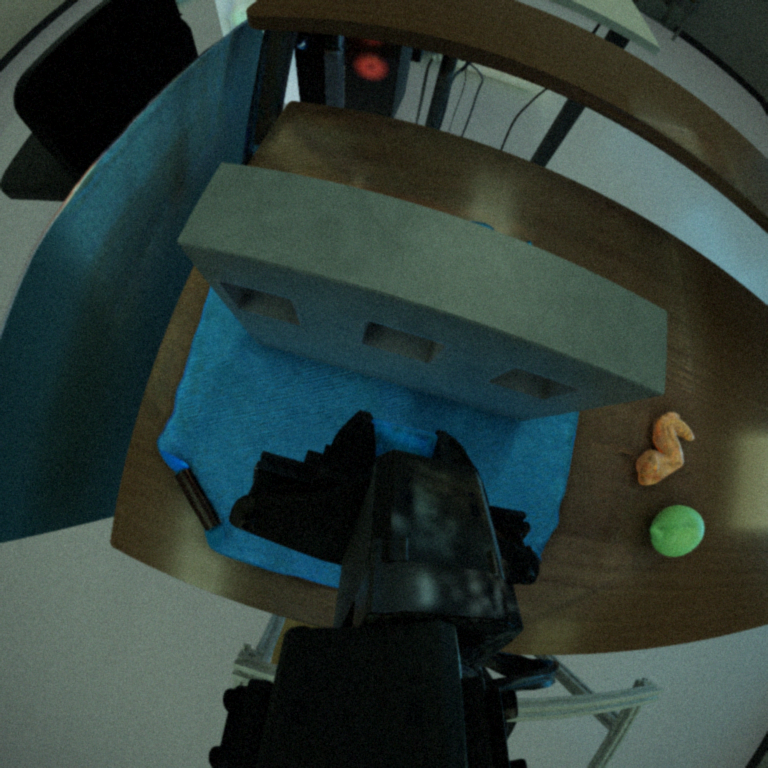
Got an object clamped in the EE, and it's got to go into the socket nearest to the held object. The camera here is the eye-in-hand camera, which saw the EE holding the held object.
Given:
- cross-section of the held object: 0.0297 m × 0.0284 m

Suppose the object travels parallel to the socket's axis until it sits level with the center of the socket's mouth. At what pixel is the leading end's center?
(419, 353)
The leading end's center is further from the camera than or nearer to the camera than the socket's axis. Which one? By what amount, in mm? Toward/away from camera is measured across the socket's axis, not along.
Further, 5.7 mm
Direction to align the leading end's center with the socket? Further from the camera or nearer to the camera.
Nearer
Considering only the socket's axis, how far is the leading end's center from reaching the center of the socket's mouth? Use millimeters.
33.1 mm
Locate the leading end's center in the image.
(400, 424)
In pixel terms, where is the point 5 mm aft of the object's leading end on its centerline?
(397, 435)
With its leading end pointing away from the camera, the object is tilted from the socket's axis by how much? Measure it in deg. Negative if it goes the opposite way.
-6
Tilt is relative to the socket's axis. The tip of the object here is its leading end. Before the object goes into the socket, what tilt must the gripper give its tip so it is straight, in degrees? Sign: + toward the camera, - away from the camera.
-6°
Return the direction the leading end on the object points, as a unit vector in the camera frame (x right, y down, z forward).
[0.26, -0.96, 0.08]
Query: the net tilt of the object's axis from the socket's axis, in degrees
6 degrees
